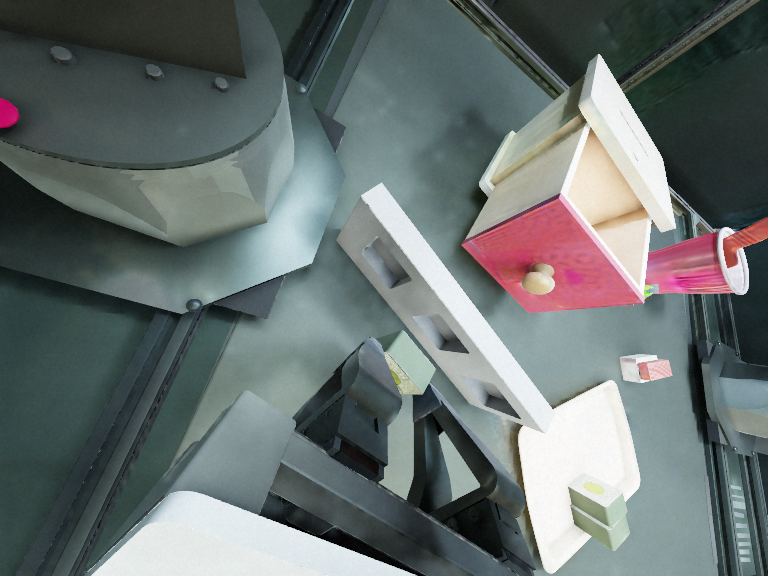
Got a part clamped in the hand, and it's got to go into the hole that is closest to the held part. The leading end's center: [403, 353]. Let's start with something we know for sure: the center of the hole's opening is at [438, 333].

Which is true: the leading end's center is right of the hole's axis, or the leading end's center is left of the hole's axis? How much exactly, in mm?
left, 10.8 mm
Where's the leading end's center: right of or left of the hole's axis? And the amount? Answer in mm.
left, 10.8 mm
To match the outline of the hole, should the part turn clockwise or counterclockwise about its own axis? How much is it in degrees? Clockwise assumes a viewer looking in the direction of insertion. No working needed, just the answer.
clockwise, 1°
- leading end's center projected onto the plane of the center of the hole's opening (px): [431, 321]
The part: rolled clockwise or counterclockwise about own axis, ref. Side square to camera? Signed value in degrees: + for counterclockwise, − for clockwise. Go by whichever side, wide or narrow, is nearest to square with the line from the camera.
-26
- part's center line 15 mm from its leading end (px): [393, 368]
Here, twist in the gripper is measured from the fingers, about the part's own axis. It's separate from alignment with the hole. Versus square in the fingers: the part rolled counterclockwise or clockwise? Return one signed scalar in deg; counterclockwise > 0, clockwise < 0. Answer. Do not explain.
-1
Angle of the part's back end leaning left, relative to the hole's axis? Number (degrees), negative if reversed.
-7
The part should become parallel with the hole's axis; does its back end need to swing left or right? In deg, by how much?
left, 7°
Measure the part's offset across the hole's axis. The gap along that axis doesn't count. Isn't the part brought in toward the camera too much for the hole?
Yes
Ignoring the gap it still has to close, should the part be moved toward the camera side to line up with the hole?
No
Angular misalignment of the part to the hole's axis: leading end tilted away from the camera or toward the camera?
away
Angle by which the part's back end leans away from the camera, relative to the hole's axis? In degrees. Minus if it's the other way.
-14
